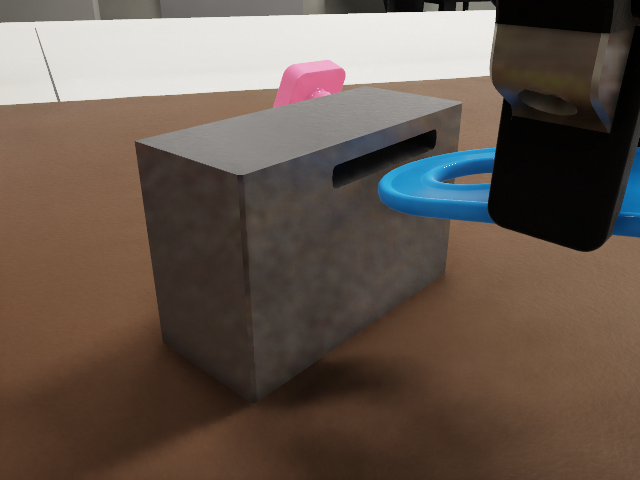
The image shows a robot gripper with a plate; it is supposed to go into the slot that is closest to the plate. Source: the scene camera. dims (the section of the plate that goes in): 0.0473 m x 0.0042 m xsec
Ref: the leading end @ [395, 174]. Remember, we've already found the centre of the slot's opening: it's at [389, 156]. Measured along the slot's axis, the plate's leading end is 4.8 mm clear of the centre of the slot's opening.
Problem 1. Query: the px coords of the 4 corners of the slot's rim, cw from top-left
[332, 166], [437, 128], [435, 148], [332, 190]
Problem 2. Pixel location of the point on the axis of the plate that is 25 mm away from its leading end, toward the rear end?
[479, 177]
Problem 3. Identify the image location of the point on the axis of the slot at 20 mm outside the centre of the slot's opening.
[452, 171]
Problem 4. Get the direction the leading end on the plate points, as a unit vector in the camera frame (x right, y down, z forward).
[-0.74, -0.11, 0.66]
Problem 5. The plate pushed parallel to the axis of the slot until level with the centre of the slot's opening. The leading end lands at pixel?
[381, 170]
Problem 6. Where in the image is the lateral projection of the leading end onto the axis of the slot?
[403, 159]
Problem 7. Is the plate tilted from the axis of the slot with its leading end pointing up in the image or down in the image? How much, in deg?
Down, 10 deg
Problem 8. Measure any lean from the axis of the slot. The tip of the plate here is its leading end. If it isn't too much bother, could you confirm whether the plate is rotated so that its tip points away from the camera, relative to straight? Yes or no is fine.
Yes
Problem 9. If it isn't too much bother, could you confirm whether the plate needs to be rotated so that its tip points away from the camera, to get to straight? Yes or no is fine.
No
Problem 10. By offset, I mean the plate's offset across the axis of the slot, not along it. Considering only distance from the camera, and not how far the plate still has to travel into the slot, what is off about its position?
It is too close to the camera
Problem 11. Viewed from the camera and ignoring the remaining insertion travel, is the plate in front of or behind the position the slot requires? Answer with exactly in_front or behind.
in_front
